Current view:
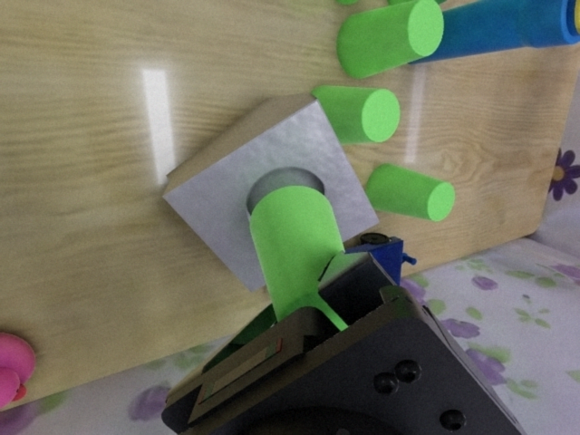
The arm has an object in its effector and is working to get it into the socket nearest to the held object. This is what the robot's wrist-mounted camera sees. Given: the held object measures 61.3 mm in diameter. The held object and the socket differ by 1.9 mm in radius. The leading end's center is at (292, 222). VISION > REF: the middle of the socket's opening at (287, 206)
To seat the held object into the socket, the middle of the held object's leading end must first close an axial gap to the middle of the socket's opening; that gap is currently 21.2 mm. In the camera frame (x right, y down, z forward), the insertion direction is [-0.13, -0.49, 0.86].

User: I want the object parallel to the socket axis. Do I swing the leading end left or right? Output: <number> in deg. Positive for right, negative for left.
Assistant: 1
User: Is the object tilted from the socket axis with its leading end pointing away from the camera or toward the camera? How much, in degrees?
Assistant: Toward, 5°
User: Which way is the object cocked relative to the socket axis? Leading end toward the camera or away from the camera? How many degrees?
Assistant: Toward, 5°
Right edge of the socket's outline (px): (328, 195)
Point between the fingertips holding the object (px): (314, 287)
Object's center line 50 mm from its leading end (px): (306, 271)
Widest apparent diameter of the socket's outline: 83 px
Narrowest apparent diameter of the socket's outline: 73 px
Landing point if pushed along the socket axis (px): (288, 209)
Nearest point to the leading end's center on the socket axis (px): (291, 219)
